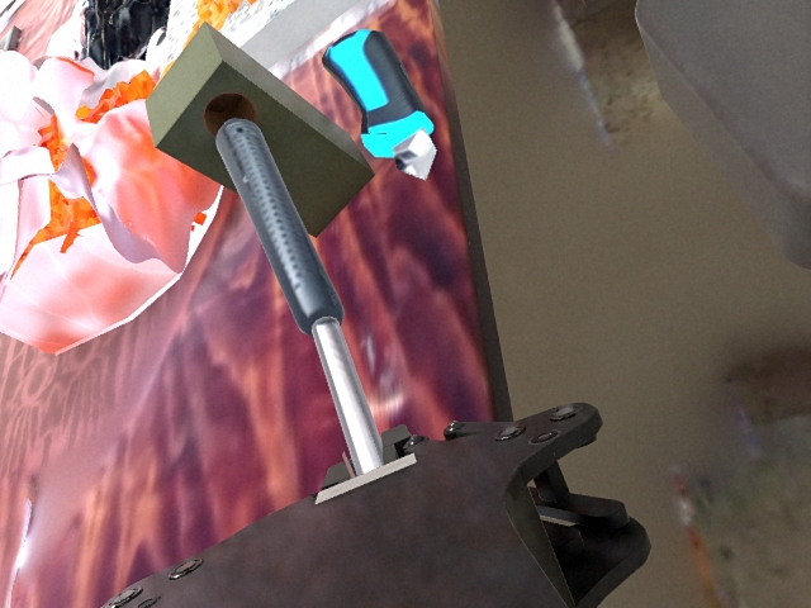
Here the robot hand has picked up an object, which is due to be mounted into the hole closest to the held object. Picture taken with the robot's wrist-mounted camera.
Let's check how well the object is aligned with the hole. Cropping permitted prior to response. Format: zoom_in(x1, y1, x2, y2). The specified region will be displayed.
zoom_in(150, 30, 340, 220)
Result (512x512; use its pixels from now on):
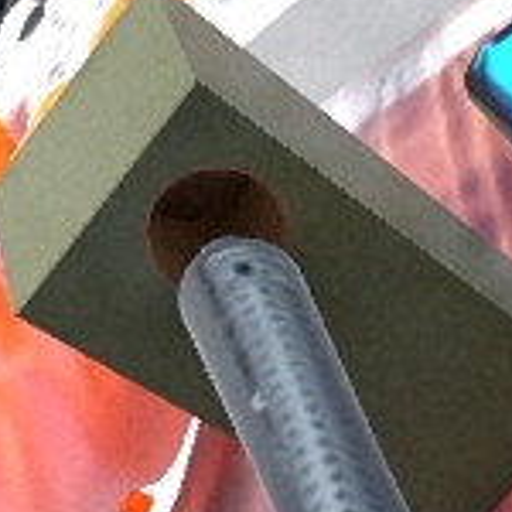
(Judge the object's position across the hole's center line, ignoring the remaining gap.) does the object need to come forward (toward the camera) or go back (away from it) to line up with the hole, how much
forward, 6.0 mm
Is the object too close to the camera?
No.
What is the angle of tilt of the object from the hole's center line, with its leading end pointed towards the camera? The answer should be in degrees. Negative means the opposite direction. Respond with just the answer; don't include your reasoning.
-1.1
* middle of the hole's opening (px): [218, 234]
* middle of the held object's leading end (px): [232, 271]
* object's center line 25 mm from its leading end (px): [259, 338]
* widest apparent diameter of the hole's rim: 140 px
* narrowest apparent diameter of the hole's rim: 127 px
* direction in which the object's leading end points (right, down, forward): [-0.38, -0.67, 0.64]
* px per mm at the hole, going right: 5.5
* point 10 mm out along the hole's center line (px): [229, 260]
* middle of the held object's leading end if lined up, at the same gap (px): [222, 243]
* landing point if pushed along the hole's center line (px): [228, 262]
